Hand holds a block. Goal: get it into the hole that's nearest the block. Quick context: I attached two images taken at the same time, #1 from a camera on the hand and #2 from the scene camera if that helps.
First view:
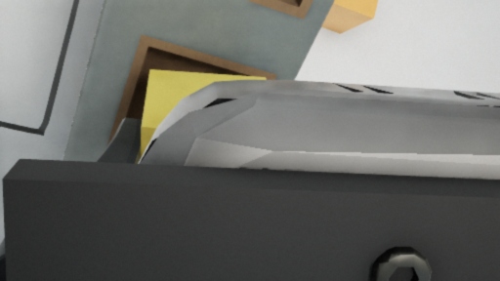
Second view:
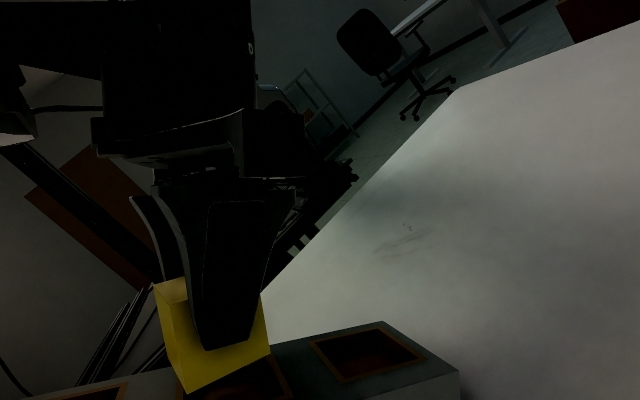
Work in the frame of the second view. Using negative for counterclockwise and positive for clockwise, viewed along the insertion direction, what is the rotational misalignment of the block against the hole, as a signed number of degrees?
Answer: -14°
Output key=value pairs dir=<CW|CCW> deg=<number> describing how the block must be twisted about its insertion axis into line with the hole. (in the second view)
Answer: dir=CW deg=14
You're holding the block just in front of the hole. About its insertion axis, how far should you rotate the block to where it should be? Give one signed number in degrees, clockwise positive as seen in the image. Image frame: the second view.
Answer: +14°
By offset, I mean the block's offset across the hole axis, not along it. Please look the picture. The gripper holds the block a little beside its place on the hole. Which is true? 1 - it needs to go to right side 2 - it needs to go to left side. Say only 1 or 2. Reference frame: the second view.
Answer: 1
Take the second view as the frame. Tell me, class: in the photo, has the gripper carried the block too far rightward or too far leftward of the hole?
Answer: It has carried it too far leftward.
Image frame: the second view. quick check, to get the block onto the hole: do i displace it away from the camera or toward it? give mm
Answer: toward the camera, 3 mm
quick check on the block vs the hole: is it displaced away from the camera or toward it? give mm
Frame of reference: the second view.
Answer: away from the camera, 3 mm
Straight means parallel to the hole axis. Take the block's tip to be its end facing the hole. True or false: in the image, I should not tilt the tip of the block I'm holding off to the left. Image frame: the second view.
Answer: False
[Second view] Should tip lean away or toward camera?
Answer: toward
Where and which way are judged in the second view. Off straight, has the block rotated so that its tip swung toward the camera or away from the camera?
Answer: Away from the camera
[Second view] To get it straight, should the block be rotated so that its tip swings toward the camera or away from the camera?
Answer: Toward the camera
